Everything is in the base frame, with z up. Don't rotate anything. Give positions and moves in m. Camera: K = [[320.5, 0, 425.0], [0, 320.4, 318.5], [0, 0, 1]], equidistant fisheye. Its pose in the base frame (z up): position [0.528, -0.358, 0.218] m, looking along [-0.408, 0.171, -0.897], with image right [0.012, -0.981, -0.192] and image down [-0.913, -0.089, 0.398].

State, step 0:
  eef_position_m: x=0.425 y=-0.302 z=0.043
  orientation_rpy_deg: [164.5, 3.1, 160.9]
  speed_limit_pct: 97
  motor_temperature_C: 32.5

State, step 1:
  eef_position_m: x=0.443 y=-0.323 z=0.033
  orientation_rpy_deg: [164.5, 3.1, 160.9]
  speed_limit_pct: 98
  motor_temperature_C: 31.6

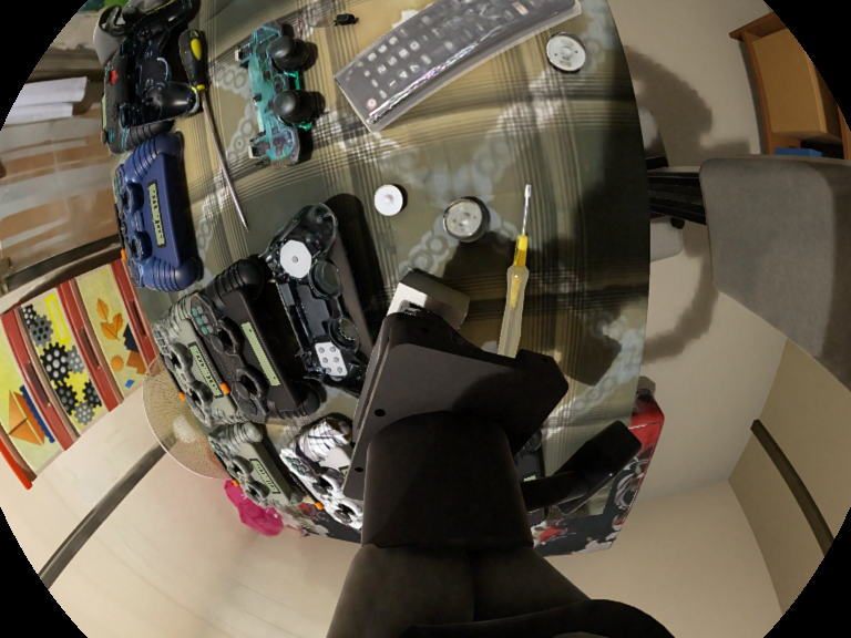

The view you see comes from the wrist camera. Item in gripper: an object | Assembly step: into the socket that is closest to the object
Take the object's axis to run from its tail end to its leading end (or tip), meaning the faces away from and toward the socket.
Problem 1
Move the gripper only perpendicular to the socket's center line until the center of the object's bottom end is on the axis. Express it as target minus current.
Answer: x=0.001 y=0.002 z=0.000
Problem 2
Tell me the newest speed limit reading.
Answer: 98%
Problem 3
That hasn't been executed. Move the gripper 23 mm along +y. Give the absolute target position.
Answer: x=0.443 y=-0.300 z=0.033
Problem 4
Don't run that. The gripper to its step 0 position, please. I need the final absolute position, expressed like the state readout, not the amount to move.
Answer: x=0.425 y=-0.302 z=0.043
